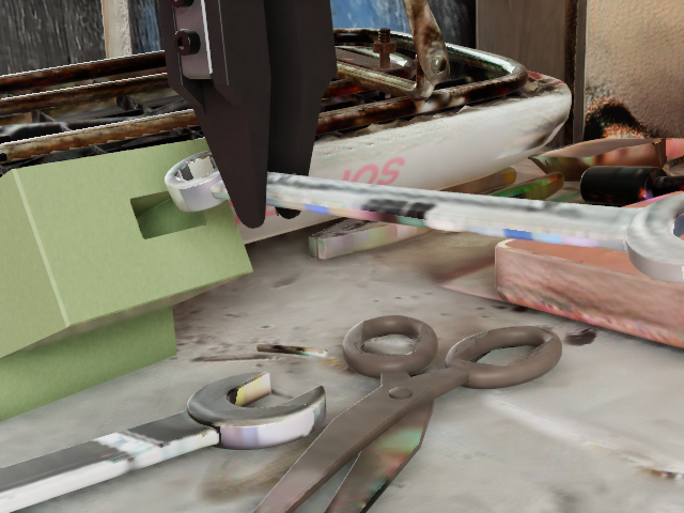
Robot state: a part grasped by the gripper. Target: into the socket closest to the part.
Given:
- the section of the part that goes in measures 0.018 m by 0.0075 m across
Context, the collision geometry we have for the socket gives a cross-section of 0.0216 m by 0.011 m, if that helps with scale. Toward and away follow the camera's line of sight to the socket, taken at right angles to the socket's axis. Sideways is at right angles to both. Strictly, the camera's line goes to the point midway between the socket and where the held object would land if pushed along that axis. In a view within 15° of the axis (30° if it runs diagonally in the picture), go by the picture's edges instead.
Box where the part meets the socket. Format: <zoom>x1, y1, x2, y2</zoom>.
<zoom>60, 0, 460, 400</zoom>
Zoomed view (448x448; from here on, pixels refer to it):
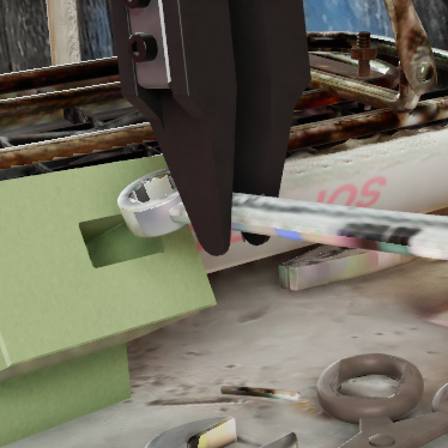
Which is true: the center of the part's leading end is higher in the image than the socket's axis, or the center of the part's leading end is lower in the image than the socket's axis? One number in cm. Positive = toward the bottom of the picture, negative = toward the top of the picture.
-0.65
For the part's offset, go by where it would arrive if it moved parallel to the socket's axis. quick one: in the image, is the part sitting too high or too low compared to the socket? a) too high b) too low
a
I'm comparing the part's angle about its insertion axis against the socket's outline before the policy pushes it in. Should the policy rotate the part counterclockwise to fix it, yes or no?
No.
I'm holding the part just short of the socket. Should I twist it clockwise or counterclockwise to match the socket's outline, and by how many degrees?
Clockwise, 23 degrees.
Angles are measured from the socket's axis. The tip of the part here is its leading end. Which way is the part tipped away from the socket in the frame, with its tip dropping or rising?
rising
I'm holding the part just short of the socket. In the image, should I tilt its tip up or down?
Down
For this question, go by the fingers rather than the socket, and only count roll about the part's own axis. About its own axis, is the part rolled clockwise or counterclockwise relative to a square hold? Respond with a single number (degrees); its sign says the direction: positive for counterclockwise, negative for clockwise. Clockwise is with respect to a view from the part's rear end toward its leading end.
22
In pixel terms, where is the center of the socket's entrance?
(123, 237)
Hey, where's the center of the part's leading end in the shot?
(134, 198)
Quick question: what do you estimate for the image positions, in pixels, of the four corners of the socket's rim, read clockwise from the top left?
(77, 222), (150, 207), (166, 251), (93, 268)
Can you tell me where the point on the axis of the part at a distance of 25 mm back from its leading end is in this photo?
(212, 207)
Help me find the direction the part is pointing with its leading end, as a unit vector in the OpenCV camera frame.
[-0.77, -0.12, 0.63]
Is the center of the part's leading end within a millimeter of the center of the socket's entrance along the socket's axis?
no
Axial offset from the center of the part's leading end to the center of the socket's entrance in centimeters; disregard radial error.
0.81 cm
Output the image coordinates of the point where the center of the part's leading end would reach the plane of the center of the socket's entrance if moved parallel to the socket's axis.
(114, 209)
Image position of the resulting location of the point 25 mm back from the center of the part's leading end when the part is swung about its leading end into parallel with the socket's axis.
(200, 160)
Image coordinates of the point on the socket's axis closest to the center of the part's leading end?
(143, 226)
